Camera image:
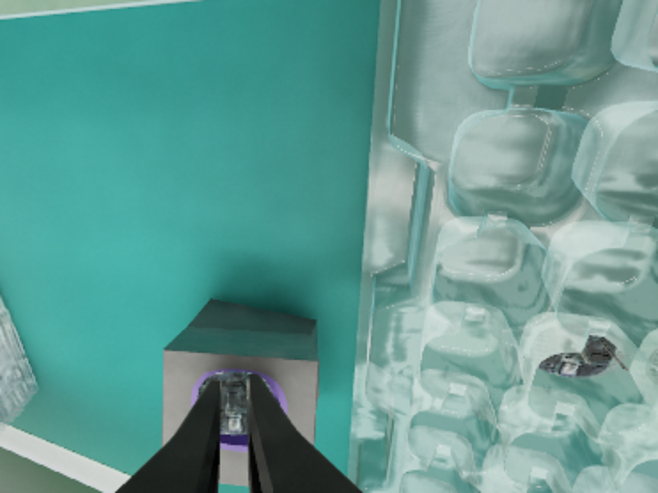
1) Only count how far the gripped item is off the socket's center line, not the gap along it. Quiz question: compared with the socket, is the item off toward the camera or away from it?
Toward it
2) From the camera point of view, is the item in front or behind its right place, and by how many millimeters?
In front, 6.1 mm
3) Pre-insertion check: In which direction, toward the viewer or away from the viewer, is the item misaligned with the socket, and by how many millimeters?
Toward the viewer, 6.1 mm
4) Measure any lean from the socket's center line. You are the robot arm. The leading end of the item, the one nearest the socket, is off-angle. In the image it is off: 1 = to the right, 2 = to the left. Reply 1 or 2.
2
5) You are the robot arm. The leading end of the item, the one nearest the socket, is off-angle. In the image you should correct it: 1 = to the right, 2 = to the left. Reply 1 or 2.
1
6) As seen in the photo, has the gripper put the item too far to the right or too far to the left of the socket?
It has put it too far to the left.
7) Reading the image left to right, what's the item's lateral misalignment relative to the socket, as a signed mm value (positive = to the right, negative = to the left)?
-1.7 mm
